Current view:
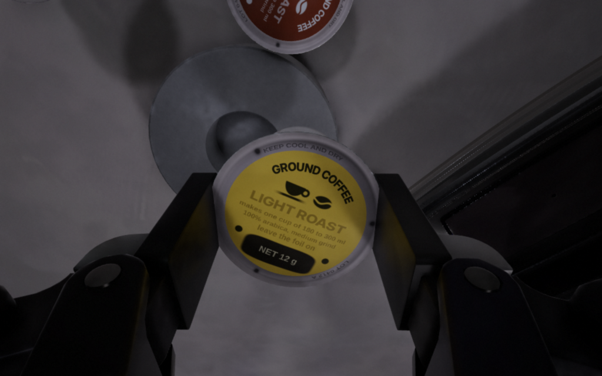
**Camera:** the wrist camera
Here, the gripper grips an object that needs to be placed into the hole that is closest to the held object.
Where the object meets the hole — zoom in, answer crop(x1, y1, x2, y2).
crop(160, 30, 450, 320)
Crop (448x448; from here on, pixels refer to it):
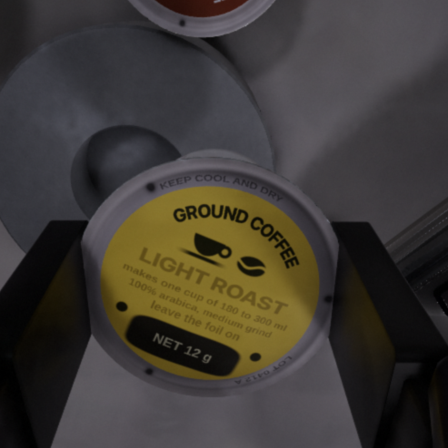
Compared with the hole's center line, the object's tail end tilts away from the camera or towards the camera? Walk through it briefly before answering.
If it were straight, the object would be seen about 24° from end-on
It's seen about 19° from end-on
Its tail end leans 24 - 19 = 5° towards the camera, so its leading end points away from the camera
So: towards
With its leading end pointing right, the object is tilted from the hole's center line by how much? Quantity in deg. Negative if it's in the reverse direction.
2
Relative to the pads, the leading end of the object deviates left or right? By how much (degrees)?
1° right
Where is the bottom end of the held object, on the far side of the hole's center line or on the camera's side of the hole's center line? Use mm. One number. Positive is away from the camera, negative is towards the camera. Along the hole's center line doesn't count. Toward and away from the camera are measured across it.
-10.2
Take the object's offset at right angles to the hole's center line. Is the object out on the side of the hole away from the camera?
No
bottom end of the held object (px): [214, 214]
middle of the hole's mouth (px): [131, 185]
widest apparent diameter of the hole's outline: 123 px
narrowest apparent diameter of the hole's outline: 110 px
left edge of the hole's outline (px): [70, 169]
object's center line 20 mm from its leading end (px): [212, 241]
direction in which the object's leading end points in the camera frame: [0.01, -0.39, 0.92]
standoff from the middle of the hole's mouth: 29.8 mm
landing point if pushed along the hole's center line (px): [214, 178]
